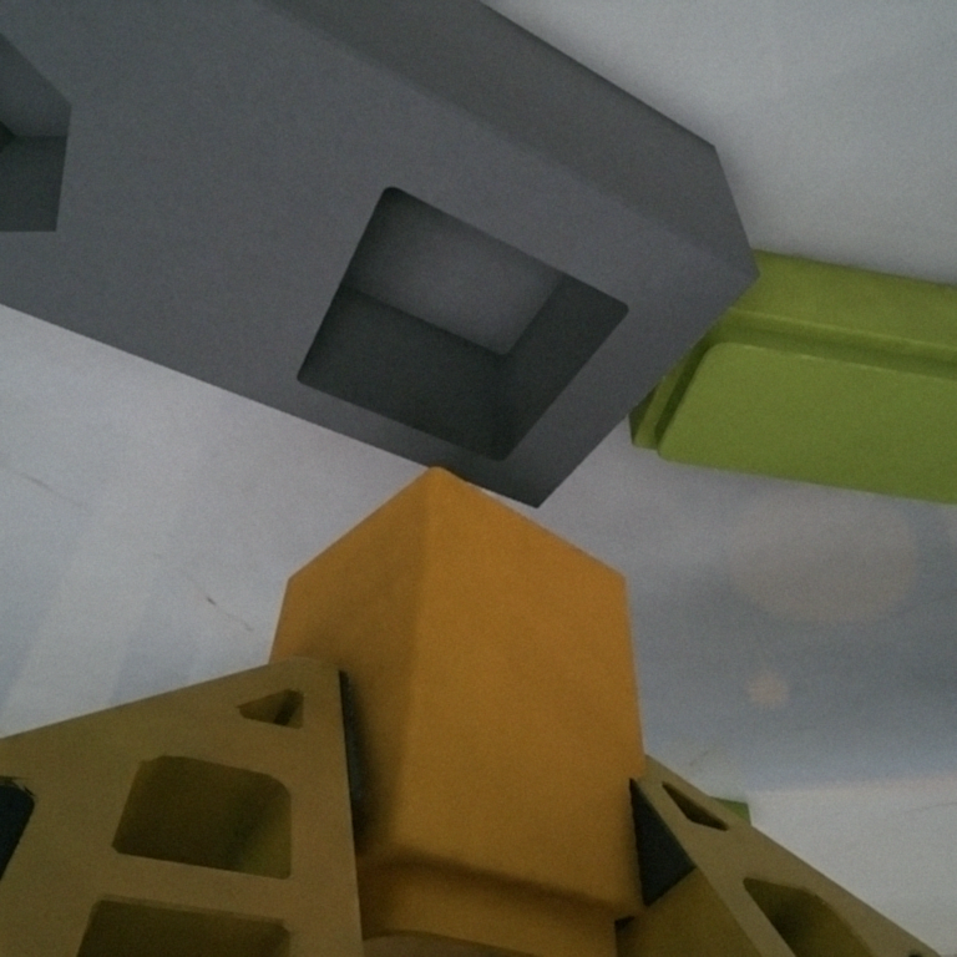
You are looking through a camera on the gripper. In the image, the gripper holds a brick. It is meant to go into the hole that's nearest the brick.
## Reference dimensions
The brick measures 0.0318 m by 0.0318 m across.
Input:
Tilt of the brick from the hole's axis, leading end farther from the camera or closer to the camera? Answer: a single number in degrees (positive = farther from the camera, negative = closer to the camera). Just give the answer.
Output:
-1
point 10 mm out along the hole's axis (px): [448, 396]

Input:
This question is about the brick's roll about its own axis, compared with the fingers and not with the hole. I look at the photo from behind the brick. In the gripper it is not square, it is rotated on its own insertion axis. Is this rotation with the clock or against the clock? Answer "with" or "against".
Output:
with

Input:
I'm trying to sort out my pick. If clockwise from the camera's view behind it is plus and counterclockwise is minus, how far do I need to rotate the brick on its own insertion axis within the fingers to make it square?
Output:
-13°
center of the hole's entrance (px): [453, 346]
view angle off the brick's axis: 57°
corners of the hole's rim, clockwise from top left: [386, 182], [633, 307], [502, 463], [294, 380]

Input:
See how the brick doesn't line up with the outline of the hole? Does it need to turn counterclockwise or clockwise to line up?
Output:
counterclockwise

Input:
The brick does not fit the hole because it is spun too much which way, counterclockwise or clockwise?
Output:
clockwise
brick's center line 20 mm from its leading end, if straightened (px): [442, 727]

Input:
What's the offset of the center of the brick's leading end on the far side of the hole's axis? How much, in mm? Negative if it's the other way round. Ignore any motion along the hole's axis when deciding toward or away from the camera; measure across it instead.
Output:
17.7
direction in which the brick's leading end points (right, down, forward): [0.04, -0.75, 0.66]
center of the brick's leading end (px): [454, 578]
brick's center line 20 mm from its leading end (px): [444, 727]
